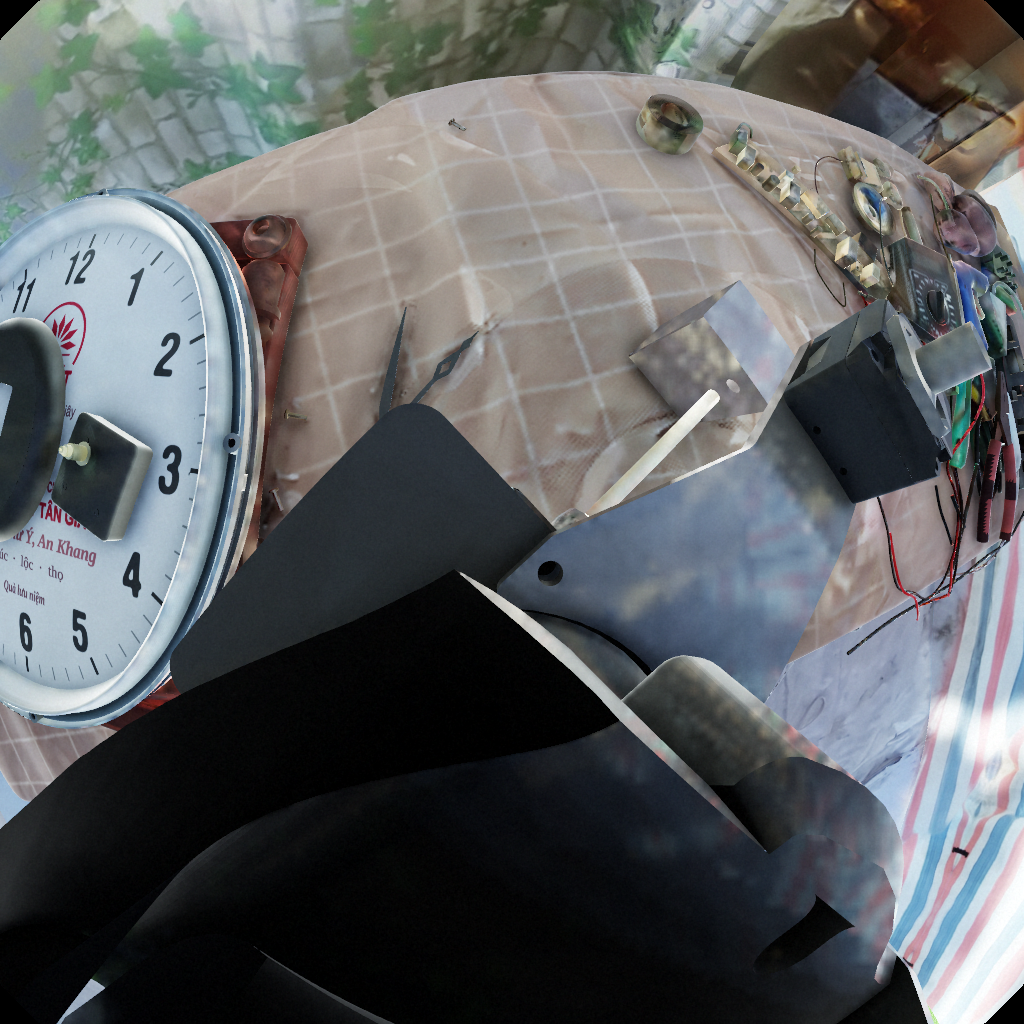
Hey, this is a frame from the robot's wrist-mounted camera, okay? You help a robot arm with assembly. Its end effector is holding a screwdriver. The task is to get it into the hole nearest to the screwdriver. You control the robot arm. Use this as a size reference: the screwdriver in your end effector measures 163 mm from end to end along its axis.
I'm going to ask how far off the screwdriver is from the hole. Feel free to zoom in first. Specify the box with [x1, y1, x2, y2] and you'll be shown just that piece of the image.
[670, 340, 770, 440]
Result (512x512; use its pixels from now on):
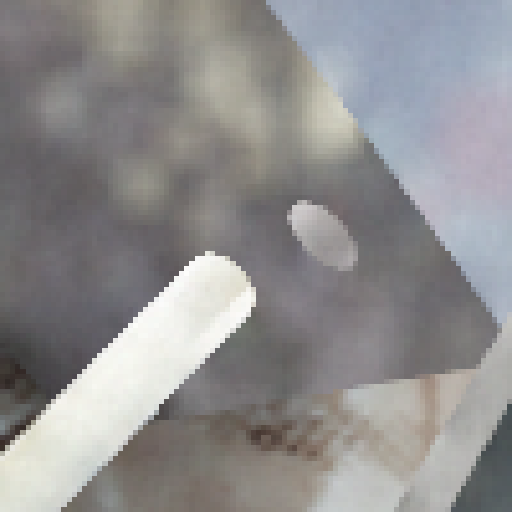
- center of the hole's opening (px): (323, 236)
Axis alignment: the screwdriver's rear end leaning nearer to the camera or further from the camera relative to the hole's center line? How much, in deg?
7.3° nearer
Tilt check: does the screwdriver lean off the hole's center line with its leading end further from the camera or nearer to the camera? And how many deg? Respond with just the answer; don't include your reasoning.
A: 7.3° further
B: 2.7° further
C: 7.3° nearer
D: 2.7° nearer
A
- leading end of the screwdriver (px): (223, 283)
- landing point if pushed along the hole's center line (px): (293, 206)
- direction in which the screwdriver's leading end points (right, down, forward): [0.70, -0.68, 0.21]
